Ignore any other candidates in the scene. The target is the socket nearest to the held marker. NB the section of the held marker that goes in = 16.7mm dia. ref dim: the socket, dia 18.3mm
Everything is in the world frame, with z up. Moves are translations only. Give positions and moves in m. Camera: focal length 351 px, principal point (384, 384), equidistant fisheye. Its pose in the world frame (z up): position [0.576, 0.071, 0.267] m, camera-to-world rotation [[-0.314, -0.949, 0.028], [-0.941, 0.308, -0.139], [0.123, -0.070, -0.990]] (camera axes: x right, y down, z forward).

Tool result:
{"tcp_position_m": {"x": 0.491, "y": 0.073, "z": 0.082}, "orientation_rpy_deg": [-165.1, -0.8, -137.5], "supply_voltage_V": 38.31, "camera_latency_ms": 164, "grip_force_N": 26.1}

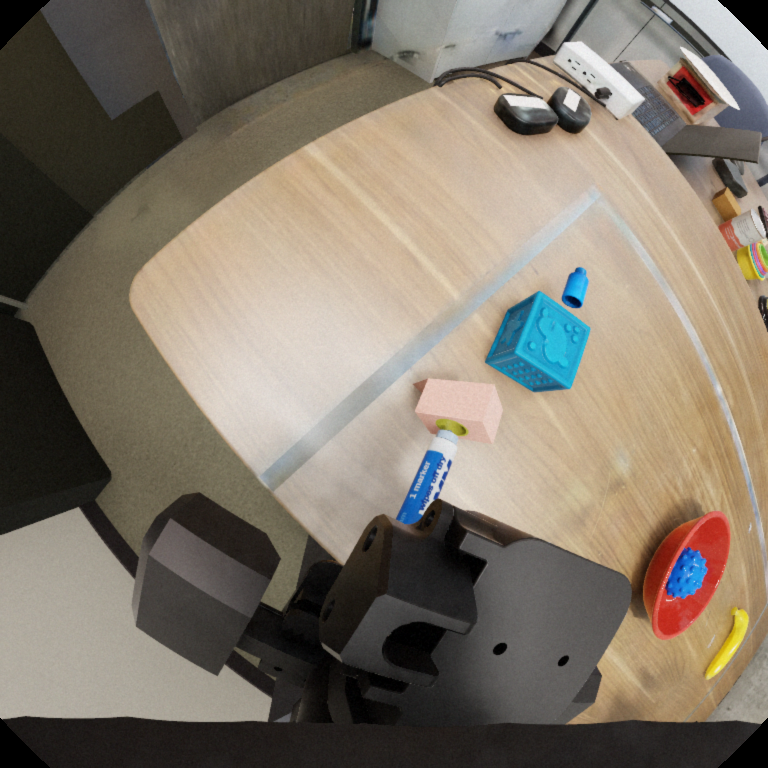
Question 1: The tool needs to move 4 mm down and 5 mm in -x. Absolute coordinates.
{"x": 0.486, "y": 0.073, "z": 0.078}
